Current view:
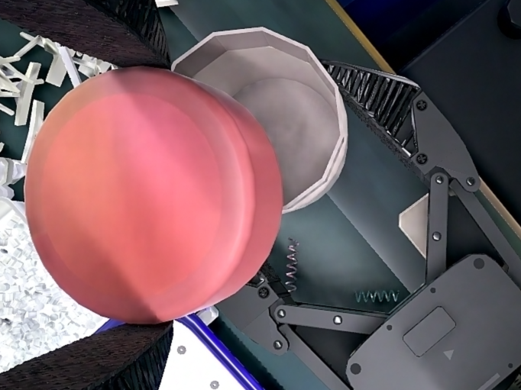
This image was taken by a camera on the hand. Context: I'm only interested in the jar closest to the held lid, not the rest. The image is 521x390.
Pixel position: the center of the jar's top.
[249, 121]

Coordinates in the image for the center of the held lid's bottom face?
[177, 195]

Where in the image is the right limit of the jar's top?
[344, 122]

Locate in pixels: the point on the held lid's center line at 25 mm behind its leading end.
[132, 196]

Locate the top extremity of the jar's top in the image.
[249, 26]

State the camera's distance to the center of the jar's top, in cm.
22.7 cm

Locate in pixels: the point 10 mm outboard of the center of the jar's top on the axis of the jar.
[245, 118]

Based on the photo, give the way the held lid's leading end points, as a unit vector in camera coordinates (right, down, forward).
[0.22, -0.03, 0.97]

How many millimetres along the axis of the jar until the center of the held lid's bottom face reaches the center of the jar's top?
Can't tell exactly from nearly end-on: roughly 12 to 36 mm. A look from the side would help.

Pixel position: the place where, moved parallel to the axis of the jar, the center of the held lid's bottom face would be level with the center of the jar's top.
[192, 195]

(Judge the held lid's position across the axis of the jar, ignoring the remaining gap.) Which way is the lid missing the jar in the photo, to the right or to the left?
It's missing it to the left.

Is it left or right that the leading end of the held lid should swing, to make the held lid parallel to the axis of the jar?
left

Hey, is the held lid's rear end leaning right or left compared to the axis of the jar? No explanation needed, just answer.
left

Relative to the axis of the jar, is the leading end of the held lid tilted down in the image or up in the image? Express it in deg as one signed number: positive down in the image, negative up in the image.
0

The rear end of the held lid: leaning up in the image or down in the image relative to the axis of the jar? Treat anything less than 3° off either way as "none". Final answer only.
none

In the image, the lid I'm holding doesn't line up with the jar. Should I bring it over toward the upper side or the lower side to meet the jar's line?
upper

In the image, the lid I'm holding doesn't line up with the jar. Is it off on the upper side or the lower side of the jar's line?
lower

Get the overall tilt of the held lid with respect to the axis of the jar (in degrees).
16°
